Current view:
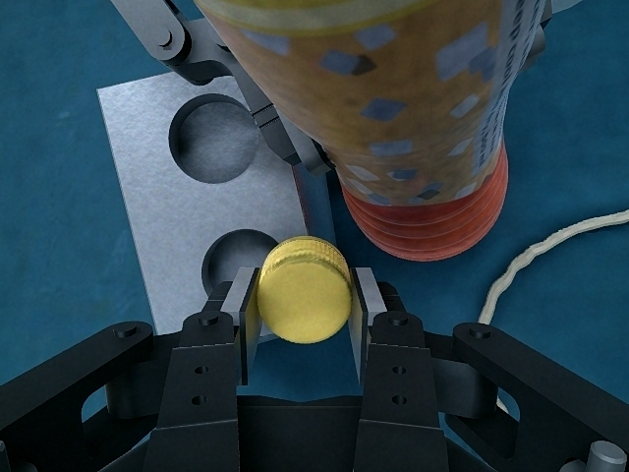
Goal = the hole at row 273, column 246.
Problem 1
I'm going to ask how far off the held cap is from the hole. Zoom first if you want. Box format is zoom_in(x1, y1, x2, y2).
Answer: zoom_in(60, 70, 440, 450)
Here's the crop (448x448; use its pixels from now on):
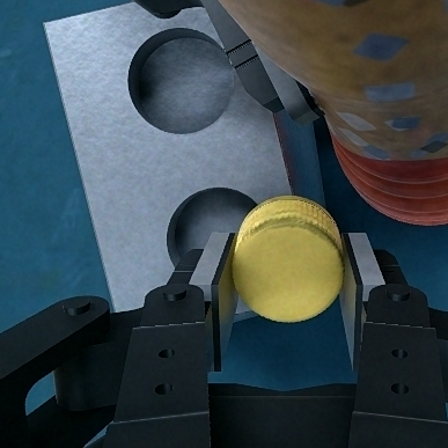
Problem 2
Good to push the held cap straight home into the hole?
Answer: No. Swing the held cap's back end 15° up in the image, pivoting on its leading end. Shift the held cap 22.2 mm left. Then slide it straight in.
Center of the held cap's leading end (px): (289, 245)
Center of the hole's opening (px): (219, 239)
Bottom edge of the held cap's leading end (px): (289, 292)
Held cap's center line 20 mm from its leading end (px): (288, 273)
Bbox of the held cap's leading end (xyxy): [237, 195, 340, 291]
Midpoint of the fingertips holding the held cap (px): (288, 273)
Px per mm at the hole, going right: 3.2
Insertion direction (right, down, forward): [-0.01, -0.02, 1.00]
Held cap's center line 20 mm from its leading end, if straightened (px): (288, 253)
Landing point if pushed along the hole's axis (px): (289, 240)
